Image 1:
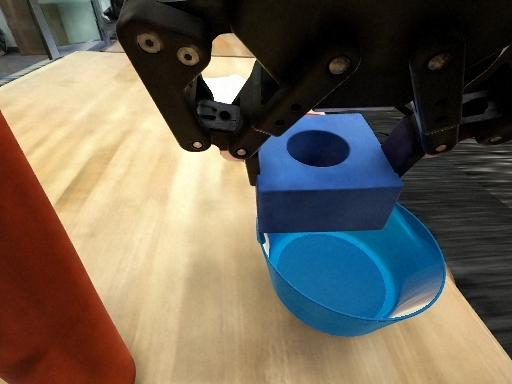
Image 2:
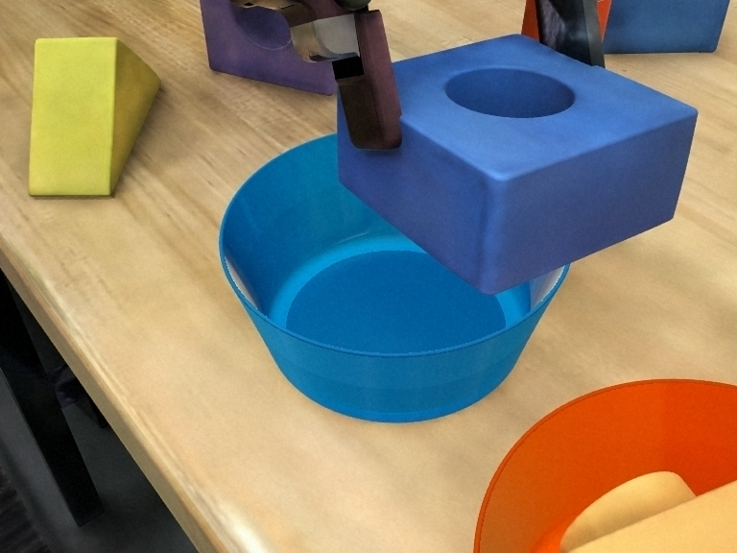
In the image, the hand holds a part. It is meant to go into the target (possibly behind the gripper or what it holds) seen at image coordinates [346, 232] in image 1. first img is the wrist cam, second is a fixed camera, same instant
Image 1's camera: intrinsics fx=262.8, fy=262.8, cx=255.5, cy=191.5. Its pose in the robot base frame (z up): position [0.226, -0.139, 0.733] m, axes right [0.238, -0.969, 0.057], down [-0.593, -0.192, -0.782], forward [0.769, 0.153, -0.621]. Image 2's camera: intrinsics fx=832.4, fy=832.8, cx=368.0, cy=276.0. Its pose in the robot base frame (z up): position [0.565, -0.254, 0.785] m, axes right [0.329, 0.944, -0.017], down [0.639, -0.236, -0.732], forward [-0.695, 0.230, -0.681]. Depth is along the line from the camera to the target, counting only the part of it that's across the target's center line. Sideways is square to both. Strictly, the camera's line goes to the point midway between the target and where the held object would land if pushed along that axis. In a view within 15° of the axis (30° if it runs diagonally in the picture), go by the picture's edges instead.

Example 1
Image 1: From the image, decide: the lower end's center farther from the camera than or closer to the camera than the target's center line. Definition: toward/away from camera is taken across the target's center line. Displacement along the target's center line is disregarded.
farther
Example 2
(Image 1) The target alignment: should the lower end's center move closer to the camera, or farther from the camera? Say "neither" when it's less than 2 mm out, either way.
closer
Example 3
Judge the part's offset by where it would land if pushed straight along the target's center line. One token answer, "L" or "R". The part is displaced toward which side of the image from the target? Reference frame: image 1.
L
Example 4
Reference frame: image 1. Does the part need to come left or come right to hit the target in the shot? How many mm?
Right, 31.6 mm
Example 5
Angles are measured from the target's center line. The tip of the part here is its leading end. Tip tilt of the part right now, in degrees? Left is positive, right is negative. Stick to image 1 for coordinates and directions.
-2°
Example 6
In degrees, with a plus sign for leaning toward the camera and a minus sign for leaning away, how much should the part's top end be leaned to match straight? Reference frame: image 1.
-7°
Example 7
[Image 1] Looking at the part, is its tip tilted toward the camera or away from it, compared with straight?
away
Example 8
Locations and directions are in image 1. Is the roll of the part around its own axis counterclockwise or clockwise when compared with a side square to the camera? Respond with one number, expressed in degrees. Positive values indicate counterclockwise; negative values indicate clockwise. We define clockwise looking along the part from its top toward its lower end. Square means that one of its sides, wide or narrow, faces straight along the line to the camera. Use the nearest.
15
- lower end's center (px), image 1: [309, 189]
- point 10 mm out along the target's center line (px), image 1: [350, 221]
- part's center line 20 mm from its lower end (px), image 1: [313, 167]
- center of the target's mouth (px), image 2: [394, 225]
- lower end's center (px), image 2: [500, 201]
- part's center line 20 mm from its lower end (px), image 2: [506, 144]
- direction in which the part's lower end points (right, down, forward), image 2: [0.00, 0.81, 0.58]
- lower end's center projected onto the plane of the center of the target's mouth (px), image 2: [496, 239]
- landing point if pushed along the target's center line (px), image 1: [306, 206]
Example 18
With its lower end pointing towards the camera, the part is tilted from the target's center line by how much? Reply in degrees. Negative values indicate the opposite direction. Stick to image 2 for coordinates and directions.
8
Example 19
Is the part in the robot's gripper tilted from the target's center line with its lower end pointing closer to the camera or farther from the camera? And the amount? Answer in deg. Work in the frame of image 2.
8° closer
